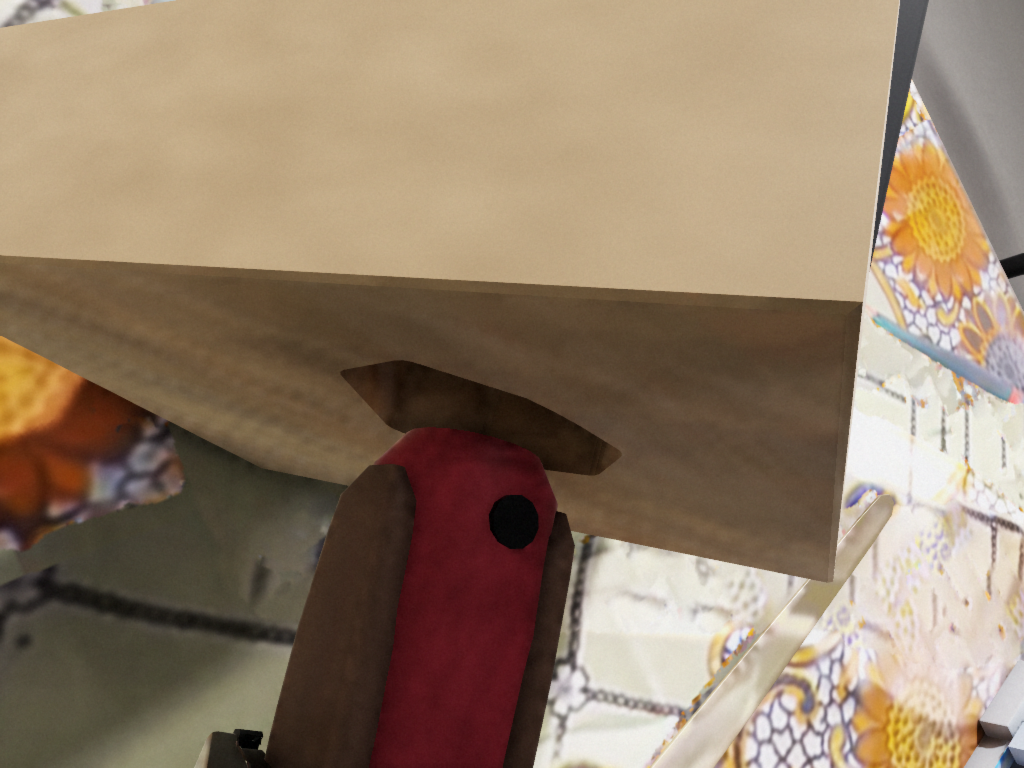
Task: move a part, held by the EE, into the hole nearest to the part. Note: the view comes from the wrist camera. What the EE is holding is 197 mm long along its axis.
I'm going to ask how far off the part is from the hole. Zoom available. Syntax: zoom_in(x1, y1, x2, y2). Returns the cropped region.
zoom_in(130, 208, 690, 768)
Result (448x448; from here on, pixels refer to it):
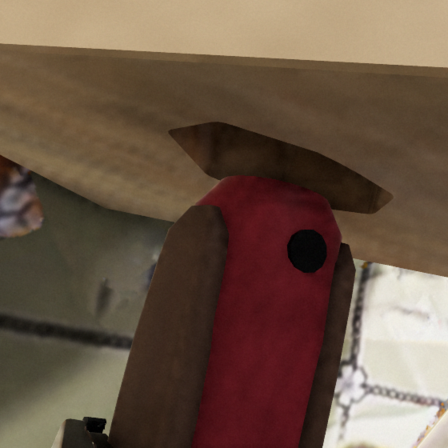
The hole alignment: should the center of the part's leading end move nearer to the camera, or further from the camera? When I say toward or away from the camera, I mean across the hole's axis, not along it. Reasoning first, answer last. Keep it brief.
Leading end at (276, 188), hole at (278, 174)
Gap along the axis ≈ 1.2 mm
Pushed straight in, it lands at (278, 181)
Its miss has a component of 7.3 px further from the camera
Scale that way ≈ 1.68 px/mm
Offset = 7.3 / 1.68 = 4.3 mm
So: nearer
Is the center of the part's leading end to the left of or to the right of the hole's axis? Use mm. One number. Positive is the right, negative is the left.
0.4
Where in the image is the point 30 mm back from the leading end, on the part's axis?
(231, 384)
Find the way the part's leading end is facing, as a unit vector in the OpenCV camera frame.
[0.20, -0.92, 0.33]
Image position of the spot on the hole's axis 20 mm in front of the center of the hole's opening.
(239, 301)
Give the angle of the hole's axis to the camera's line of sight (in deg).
74 degrees
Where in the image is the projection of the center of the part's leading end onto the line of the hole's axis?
(276, 181)
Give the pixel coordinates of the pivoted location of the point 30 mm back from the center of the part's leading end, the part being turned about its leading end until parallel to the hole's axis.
(218, 380)
